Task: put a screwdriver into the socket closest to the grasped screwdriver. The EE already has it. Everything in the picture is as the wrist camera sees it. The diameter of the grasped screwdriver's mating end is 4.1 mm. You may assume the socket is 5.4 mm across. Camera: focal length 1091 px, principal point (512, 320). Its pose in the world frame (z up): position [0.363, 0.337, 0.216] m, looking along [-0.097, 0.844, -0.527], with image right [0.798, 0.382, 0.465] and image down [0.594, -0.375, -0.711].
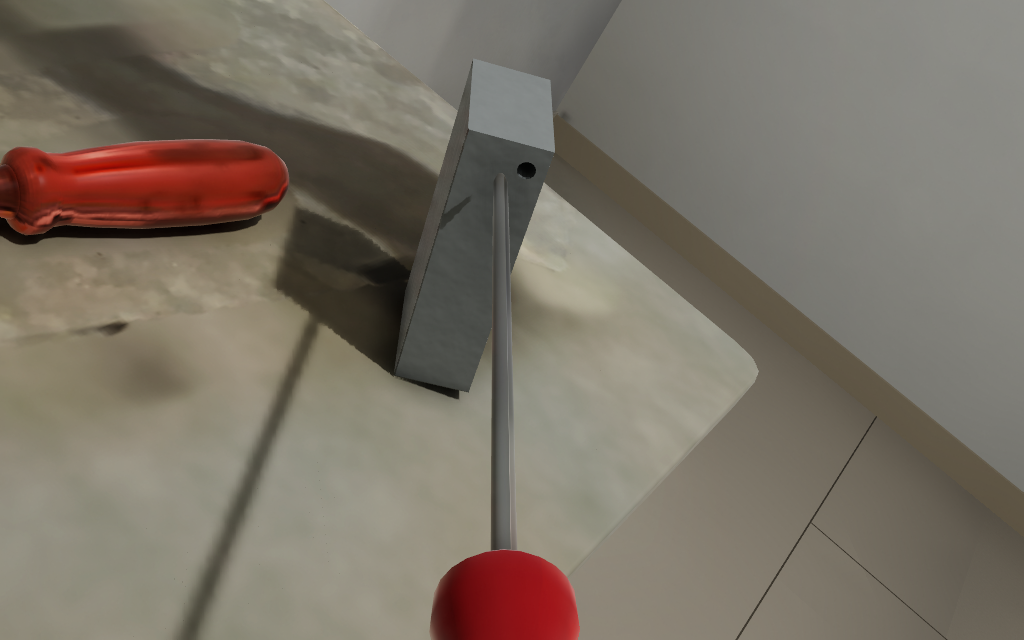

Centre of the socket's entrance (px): (526, 170)
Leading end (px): (500, 174)
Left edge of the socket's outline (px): (516, 170)
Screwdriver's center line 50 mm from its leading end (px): (500, 252)
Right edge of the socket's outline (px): (536, 170)
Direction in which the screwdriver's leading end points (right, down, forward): [-0.01, -0.49, 0.87]
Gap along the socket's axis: 3 mm
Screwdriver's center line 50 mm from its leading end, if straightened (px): (498, 275)
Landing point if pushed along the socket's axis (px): (500, 169)
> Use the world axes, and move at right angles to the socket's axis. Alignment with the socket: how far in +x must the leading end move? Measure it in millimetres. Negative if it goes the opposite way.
+6
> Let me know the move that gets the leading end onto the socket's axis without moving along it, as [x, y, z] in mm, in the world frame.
[6.0, 2.9, 3.0]
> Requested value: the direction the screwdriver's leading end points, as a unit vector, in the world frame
[-0.38, 0.92, -0.12]
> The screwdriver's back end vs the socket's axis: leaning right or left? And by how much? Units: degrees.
Right, 1°
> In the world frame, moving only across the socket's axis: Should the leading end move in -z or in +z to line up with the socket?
+z
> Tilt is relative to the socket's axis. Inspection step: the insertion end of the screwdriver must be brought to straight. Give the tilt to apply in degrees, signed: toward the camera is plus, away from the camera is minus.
7°
